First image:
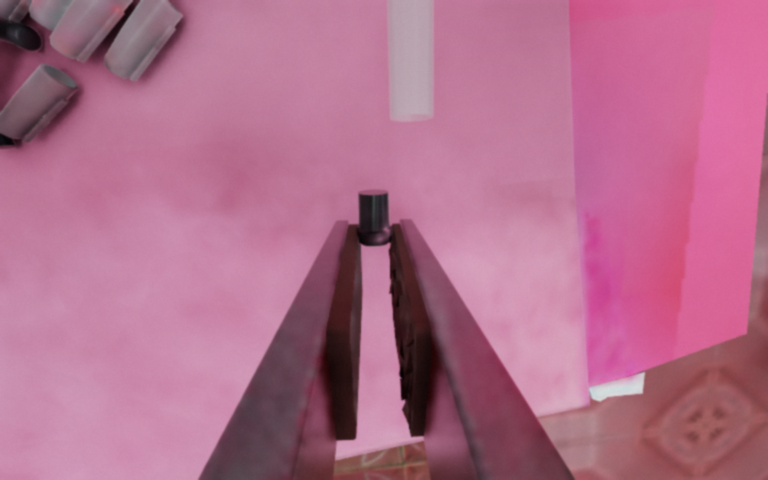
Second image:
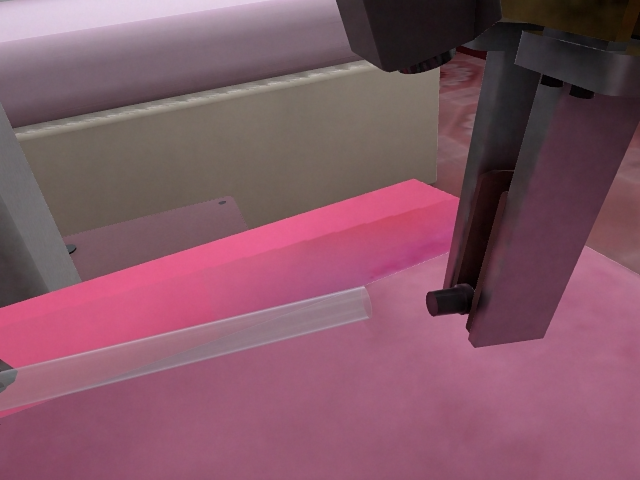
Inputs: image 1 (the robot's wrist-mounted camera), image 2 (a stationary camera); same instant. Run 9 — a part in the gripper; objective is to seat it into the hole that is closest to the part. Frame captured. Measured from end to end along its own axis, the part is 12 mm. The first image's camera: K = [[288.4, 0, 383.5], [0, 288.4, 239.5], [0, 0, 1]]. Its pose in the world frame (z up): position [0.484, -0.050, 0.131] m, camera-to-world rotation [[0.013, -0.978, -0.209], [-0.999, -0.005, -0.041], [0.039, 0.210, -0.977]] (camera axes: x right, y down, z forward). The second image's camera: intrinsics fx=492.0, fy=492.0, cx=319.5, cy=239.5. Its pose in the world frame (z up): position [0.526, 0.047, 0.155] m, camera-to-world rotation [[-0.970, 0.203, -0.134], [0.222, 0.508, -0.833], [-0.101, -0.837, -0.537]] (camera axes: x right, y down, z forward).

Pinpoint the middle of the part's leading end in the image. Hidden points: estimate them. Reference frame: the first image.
(373,192)
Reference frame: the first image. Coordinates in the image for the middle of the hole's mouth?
(411,117)
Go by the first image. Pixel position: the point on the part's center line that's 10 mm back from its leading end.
(374,233)
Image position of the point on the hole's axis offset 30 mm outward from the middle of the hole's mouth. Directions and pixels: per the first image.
(413,248)
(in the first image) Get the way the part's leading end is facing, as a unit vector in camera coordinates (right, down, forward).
[-0.02, -0.94, -0.34]
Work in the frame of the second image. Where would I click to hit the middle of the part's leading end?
(431,304)
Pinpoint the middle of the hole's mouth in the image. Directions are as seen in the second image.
(366,302)
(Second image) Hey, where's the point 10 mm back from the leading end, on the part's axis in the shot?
(464,299)
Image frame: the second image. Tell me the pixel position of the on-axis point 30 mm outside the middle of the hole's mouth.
(461,278)
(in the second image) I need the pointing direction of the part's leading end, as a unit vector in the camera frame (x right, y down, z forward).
[-0.97, 0.11, -0.24]
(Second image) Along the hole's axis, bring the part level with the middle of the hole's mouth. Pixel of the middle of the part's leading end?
(377,317)
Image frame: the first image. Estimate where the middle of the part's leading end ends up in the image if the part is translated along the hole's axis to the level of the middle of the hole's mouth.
(369,117)
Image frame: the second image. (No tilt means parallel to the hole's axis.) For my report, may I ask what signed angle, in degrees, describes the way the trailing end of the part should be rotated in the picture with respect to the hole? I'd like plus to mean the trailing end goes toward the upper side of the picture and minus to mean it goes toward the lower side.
+5°
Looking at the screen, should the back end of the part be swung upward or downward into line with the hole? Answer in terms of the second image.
upward
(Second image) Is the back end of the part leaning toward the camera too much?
No
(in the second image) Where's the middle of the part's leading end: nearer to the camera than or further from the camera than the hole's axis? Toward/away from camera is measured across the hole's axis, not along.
nearer
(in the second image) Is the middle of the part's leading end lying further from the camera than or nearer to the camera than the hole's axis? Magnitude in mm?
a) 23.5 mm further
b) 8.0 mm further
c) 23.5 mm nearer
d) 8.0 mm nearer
d
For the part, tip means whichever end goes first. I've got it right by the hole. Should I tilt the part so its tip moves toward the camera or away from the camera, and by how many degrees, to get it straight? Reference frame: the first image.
Tip away from the camera, 6°
